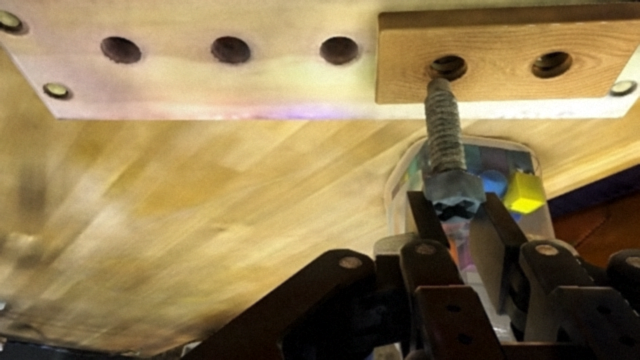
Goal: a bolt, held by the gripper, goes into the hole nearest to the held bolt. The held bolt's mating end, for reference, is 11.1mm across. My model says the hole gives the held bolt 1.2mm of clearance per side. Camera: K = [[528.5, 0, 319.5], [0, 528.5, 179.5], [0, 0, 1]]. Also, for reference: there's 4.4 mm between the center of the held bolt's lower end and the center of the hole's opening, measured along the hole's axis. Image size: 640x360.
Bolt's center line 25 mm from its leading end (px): (445, 142)
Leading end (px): (438, 84)

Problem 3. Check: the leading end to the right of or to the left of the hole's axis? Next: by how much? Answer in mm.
4.0 mm left

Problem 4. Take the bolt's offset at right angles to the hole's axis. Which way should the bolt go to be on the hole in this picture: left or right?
right
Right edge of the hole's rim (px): (467, 65)
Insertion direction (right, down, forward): [0.01, -0.87, 0.50]

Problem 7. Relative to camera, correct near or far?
Near
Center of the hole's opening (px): (447, 69)
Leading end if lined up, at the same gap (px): (449, 79)
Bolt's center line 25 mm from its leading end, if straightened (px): (446, 143)
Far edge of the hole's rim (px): (449, 81)
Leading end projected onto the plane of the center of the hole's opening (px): (437, 75)
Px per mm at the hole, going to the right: 2.9

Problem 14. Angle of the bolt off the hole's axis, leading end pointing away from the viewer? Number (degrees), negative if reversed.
1
